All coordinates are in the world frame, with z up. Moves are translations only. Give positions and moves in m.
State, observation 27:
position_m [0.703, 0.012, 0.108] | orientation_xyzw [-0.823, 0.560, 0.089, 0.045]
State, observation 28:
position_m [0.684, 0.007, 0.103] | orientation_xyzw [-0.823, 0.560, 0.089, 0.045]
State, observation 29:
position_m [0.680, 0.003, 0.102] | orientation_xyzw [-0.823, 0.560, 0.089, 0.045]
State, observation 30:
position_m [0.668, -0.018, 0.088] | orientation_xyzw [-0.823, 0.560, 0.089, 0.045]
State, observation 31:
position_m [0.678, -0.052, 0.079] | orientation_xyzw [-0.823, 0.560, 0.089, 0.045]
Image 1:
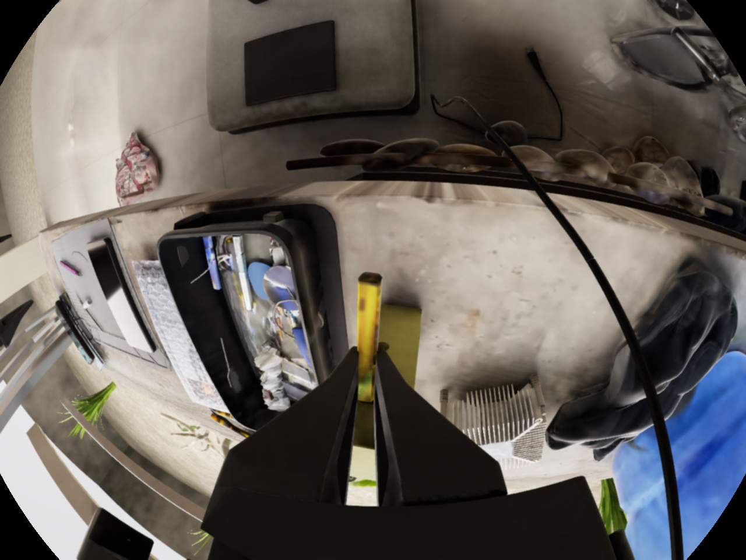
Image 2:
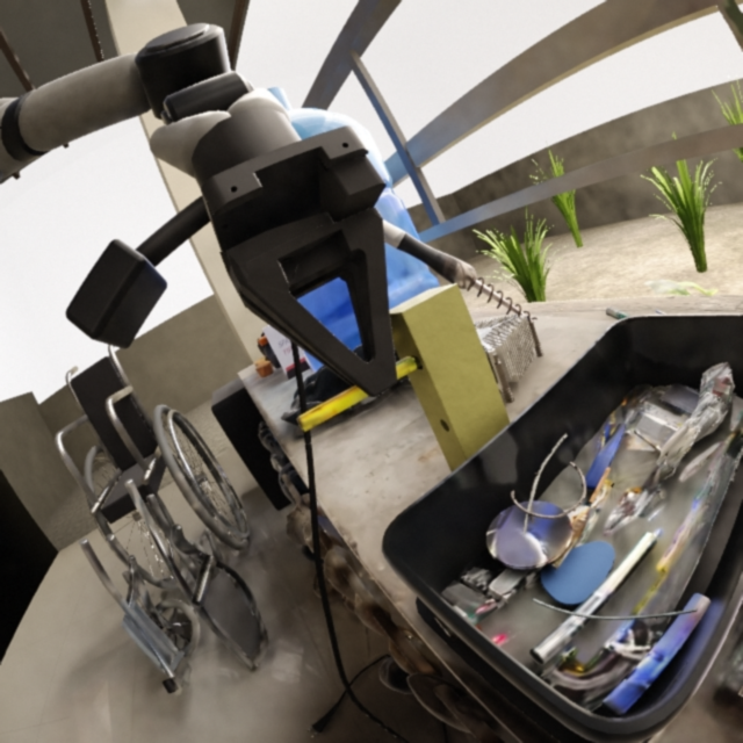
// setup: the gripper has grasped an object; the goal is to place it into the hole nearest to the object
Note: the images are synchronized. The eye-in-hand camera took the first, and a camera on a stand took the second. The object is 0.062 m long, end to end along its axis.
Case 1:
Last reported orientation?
[-0.823, 0.560, 0.089, 0.045]
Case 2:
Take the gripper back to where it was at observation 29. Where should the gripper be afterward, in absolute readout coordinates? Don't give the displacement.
[0.680, 0.003, 0.102]
